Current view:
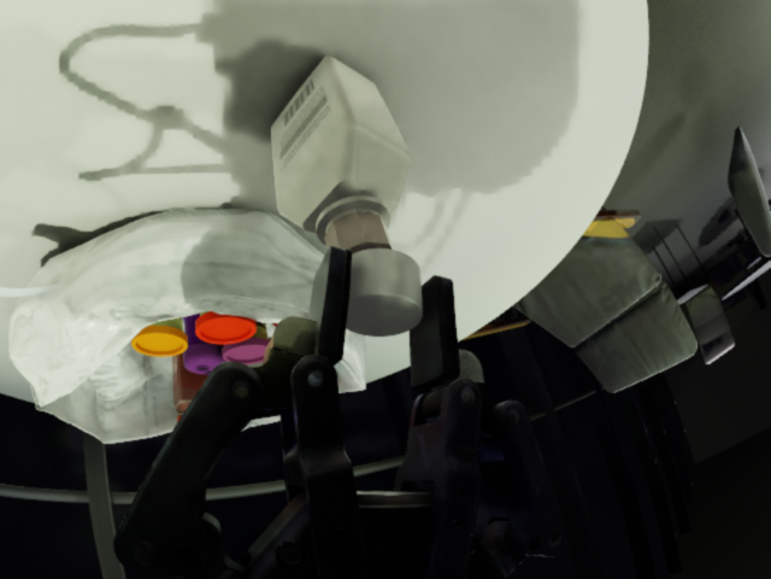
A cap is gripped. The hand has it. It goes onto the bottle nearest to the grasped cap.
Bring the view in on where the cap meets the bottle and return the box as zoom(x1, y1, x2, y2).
zoom(310, 170, 480, 340)
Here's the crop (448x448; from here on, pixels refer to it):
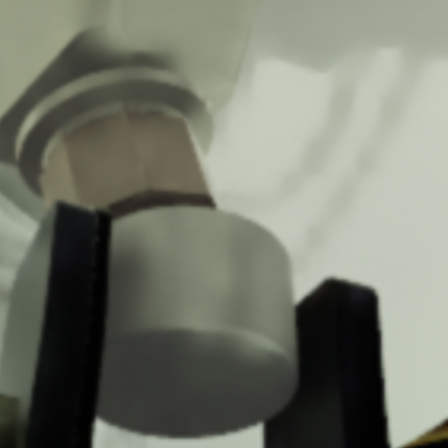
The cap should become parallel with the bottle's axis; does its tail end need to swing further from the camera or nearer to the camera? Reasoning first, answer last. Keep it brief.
If it were straight, the cap would be seen about 61° from end-on
It's seen about 54° from end-on
Its tail end leans 61 - 54 = 7° nearer to the camera, so its leading end points further from the camera
Answer: further
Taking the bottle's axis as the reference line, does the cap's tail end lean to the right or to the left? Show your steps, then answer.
Leading end at (183, 277)
10 mm back along its center line: (183, 337)
If it were straight, that would be at (202, 339)
The difference has a component of 17.5 px to the left
At about 7.51 px/mm, that's 17.5 / 7.51 = 2.3 mm
Its tail end leans asin(2.3 / 10) = 13° that way, so its leading end points to the right
Answer: left
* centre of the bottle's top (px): (143, 244)
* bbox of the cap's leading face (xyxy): [75, 205, 292, 336]
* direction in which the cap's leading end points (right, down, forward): [-0.01, -0.83, 0.56]
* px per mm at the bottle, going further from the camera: 3.8
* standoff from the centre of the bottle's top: 6.3 mm
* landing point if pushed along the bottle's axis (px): (172, 239)
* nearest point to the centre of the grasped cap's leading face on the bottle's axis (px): (154, 281)
